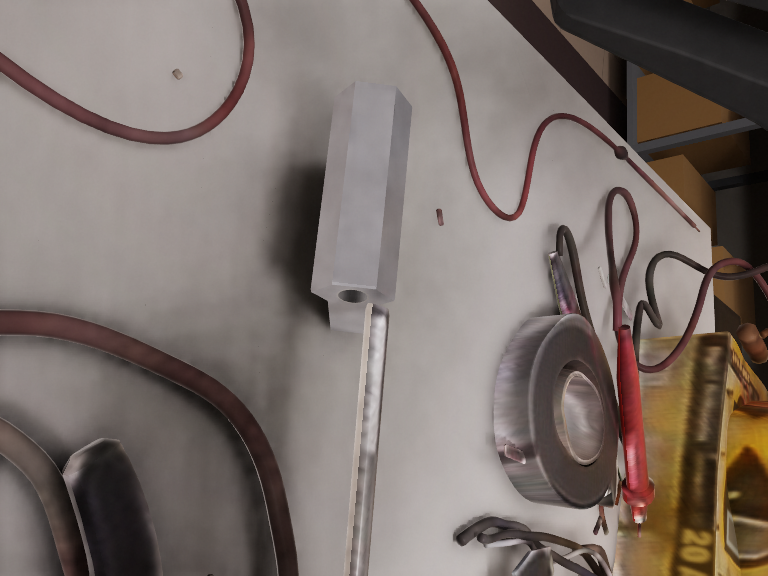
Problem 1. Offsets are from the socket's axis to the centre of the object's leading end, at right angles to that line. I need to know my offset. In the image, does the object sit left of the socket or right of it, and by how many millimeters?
Right of it, 6.0 mm
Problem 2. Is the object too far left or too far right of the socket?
right
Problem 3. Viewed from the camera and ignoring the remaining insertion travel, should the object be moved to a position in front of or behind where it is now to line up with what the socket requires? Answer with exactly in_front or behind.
behind
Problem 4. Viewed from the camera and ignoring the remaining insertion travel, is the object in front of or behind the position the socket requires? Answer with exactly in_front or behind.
in_front
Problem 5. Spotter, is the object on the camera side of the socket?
Yes
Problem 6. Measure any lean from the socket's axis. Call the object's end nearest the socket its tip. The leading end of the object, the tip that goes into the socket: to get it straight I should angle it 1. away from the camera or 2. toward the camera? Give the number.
1
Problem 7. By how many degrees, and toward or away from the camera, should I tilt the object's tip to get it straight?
5 degrees, away from the camera.
